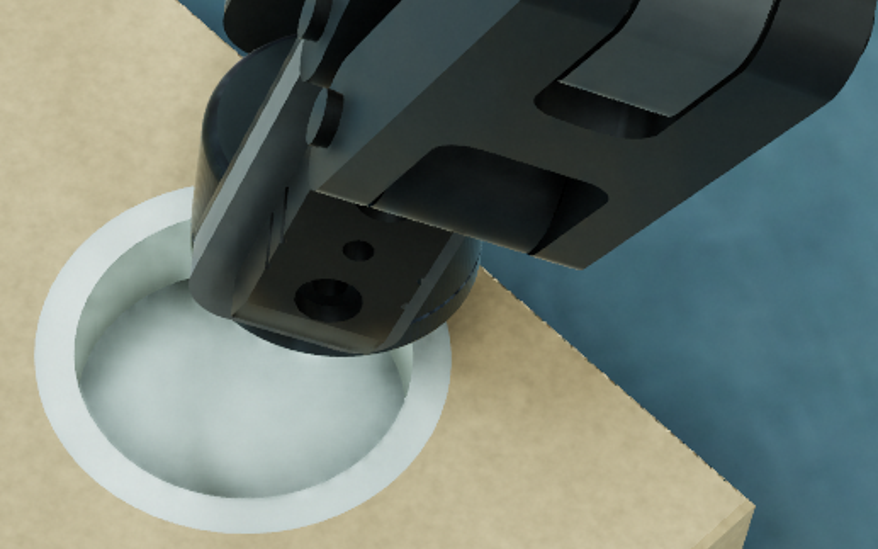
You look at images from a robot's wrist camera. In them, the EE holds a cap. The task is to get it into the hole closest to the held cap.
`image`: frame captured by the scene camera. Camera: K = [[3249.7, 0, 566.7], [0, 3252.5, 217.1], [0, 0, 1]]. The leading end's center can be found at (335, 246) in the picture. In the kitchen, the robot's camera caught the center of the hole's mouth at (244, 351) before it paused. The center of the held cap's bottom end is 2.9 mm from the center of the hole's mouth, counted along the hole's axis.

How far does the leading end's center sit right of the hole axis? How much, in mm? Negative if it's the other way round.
9
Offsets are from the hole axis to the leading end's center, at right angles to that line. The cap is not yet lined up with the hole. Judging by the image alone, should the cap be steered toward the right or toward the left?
Toward the left
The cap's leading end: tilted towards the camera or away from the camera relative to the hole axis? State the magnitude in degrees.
6° towards
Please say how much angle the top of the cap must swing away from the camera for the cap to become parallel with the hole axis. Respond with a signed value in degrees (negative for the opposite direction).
-6
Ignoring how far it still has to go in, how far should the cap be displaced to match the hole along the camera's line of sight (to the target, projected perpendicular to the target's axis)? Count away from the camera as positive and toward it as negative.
-12 mm
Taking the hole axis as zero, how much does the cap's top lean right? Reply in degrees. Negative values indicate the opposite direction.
0
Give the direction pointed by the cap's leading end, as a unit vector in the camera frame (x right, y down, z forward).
[-0.11, 0.65, 0.75]
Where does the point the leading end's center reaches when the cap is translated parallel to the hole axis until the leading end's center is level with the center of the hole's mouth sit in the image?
(334, 261)
